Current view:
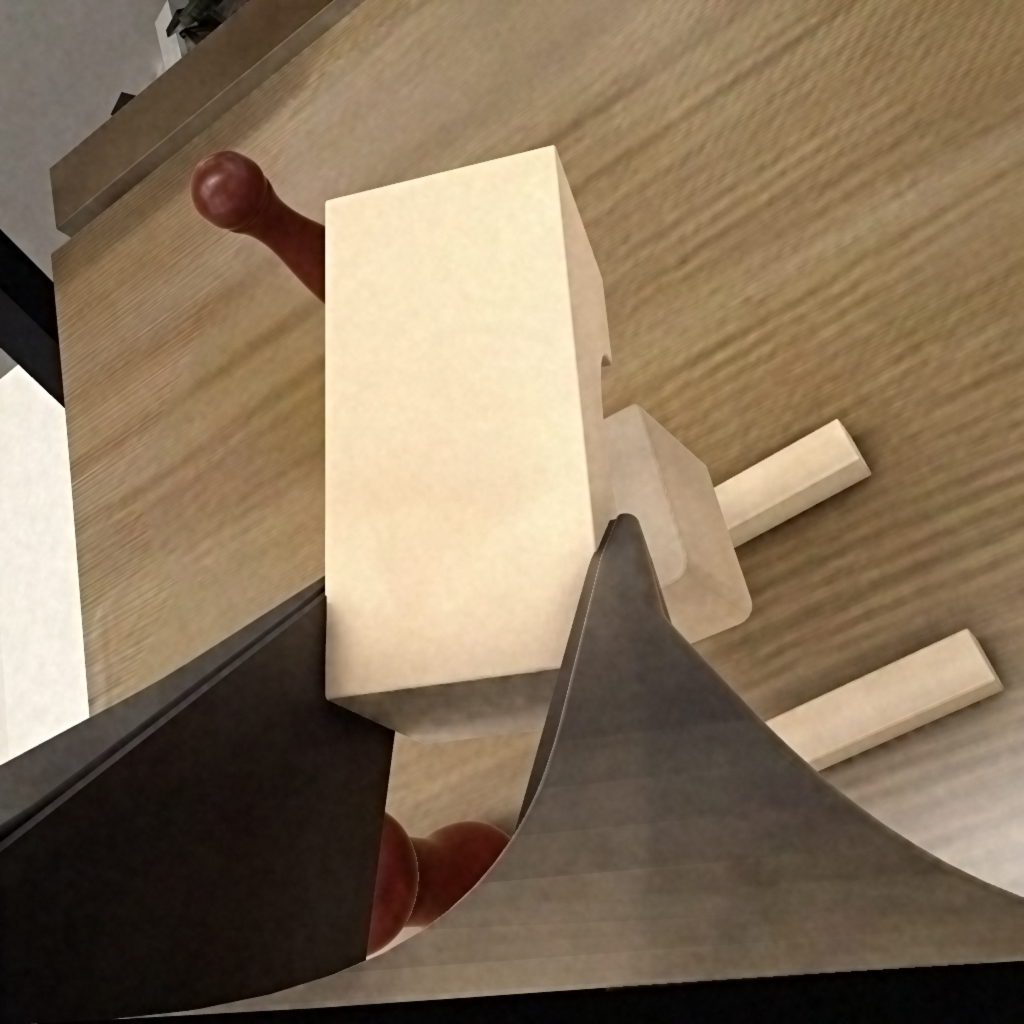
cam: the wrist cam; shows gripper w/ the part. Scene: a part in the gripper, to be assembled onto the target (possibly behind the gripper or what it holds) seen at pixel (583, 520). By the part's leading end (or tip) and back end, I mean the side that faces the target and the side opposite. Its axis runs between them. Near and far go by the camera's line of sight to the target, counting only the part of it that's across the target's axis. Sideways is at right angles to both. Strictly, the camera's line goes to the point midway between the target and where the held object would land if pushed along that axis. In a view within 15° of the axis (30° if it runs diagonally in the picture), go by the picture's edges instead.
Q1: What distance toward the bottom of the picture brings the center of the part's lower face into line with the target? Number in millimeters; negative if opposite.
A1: -2.1
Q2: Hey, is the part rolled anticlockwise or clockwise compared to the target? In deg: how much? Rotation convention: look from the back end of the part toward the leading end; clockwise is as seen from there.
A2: Clockwise, 9.6°
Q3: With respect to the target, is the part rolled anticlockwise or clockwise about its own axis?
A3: Clockwise
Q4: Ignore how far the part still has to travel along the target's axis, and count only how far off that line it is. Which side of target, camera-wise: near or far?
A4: Near.
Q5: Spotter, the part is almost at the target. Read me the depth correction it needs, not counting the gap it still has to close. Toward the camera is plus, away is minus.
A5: -6.7 mm
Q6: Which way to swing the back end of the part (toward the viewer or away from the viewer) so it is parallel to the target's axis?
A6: Away
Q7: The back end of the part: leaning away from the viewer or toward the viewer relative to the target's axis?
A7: Toward
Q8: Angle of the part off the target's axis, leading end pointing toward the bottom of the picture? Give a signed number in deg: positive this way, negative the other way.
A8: 10.2
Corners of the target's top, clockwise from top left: [489, 474], [637, 400], [692, 574], [528, 643]
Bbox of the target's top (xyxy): [489, 400, 692, 643]
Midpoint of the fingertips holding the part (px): [490, 561]
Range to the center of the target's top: 16.8 cm
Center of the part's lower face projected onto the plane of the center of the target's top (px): [608, 551]
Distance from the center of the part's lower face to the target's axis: 7.0 mm
